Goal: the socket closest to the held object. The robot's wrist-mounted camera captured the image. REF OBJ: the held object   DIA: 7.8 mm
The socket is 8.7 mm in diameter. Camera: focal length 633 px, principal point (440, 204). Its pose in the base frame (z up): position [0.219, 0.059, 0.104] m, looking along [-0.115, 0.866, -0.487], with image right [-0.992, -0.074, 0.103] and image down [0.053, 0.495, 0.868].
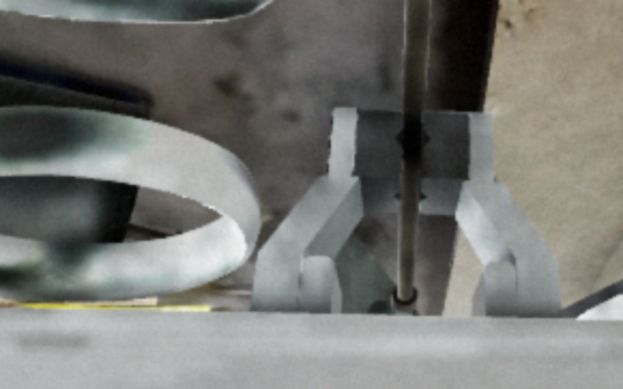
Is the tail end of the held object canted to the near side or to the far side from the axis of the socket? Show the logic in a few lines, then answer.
If it were straight, the held object would be seen about 21° from end-on
It's seen about 30° from end-on
Its tail end leans 30 - 21 = 9° to the far side, so its leading end points to the near side
So: far side
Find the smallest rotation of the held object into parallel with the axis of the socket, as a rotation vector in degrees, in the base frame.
[-9, 0, 1]
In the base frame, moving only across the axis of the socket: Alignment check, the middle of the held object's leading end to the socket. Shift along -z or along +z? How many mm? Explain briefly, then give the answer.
Move right ≈ -6.9 mm, along [-1.00, 0.00, 0.09]
Move to the far side ≈ -3.4 mm, along [-0.09, 0.00, -1.00]
z: -6.9 × 0.09 + -3.4 × -1.0 = 2.8 mm
So: +z, 2.8 mm
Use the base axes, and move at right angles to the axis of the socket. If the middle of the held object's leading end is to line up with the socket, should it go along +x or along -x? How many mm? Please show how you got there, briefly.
Move right ≈ -6.9 mm, along [-1.00, 0.00, 0.09]
Move to the far side ≈ -3.4 mm, along [-0.09, 0.00, -1.00]
x: -6.9 × -1.0 + -3.4 × -0.09 = 7.2 mm
So: +x, 7.2 mm
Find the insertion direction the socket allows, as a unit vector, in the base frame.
[0.00, 1.00, 0.00]
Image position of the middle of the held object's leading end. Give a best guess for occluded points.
(404, 301)
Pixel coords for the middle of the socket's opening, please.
(381, 313)
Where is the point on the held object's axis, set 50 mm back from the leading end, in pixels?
(409, 198)
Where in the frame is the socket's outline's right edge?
(396, 313)
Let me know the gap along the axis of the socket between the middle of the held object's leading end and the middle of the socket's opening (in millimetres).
2.1 mm
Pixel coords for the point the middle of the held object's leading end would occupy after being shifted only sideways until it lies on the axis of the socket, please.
(381, 311)
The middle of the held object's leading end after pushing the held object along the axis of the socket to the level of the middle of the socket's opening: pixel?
(404, 303)
